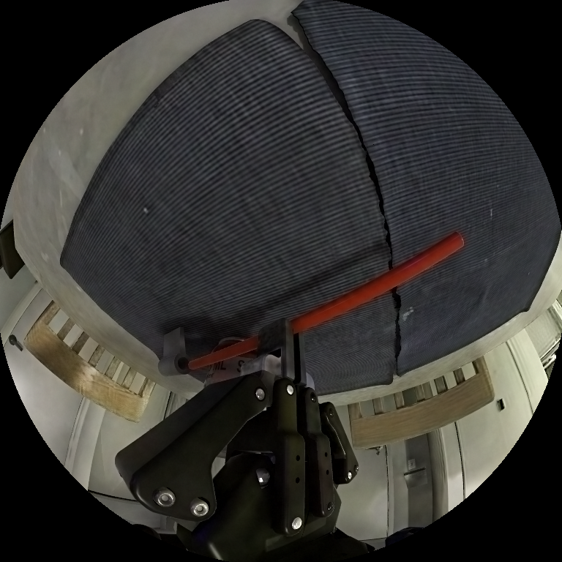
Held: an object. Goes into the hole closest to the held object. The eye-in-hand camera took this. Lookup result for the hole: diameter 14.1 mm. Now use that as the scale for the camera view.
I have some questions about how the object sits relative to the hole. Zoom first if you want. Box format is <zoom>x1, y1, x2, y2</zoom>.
<zoom>140, 310, 240, 410</zoom>
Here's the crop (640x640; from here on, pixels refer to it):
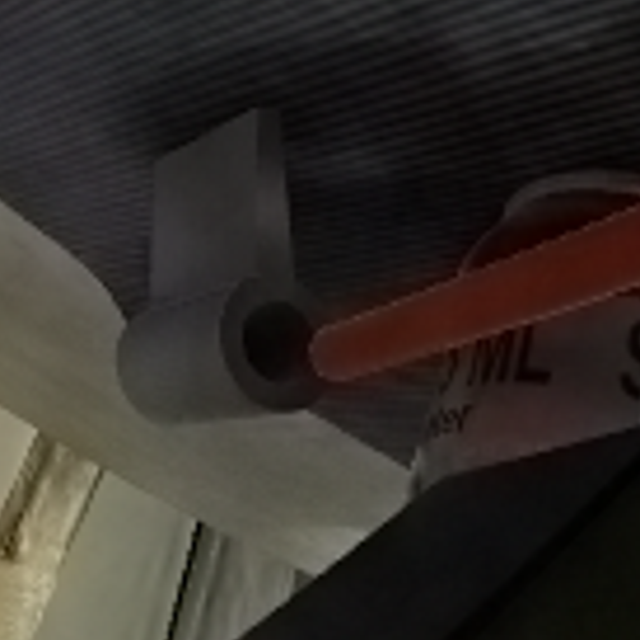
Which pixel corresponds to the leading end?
(332, 354)
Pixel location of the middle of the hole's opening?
(279, 342)
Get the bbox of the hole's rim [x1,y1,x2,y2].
[242, 300, 315, 385]
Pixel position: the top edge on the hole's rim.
(268, 300)
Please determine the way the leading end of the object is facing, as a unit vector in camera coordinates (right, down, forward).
[-0.78, 0.46, 0.43]
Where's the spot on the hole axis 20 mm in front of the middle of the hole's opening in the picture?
(343, 327)
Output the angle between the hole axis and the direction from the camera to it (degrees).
31 deg
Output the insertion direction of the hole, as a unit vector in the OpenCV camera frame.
[-0.82, 0.41, 0.40]
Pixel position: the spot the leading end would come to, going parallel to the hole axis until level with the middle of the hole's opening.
(281, 365)
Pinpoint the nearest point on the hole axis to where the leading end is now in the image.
(330, 330)
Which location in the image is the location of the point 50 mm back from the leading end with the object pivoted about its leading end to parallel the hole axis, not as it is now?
(540, 305)
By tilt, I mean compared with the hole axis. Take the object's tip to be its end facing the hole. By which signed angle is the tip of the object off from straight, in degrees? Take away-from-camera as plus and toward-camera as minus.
+3°
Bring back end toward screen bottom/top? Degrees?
Toward screen bottom, 3°
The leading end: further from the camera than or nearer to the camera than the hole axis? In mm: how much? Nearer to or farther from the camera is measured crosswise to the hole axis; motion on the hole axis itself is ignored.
nearer, 0.9 mm
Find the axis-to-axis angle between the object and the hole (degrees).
4 deg
